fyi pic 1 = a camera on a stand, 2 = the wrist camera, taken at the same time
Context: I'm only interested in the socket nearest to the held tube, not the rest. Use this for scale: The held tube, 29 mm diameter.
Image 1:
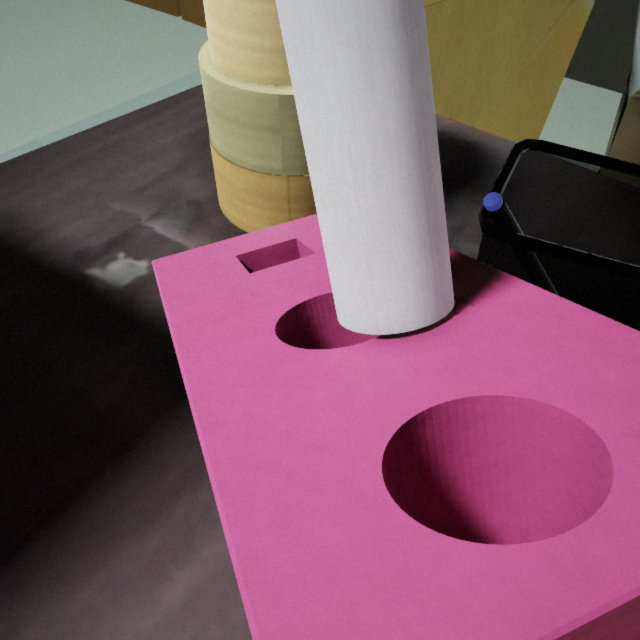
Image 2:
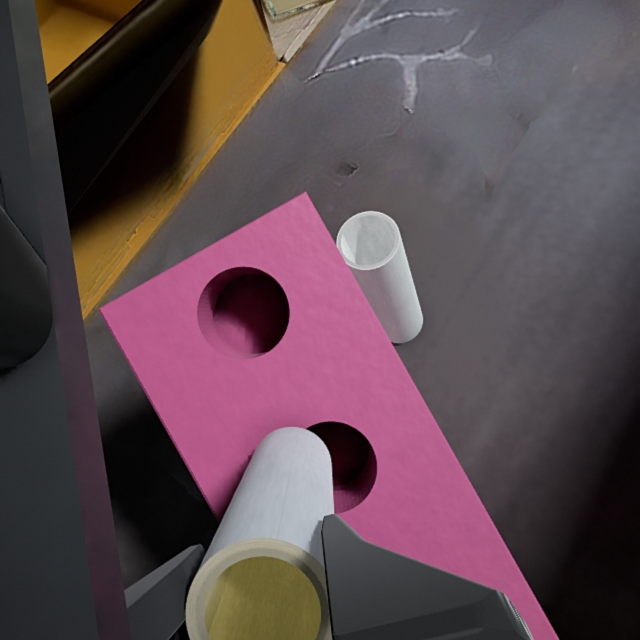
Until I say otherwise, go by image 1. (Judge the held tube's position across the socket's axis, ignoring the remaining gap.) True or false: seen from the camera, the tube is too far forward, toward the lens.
True
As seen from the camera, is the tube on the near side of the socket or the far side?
near
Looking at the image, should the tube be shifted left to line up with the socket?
Yes
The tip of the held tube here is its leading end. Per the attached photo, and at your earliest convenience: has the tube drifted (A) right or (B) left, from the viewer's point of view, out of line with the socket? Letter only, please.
A
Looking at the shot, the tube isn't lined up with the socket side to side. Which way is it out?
Right
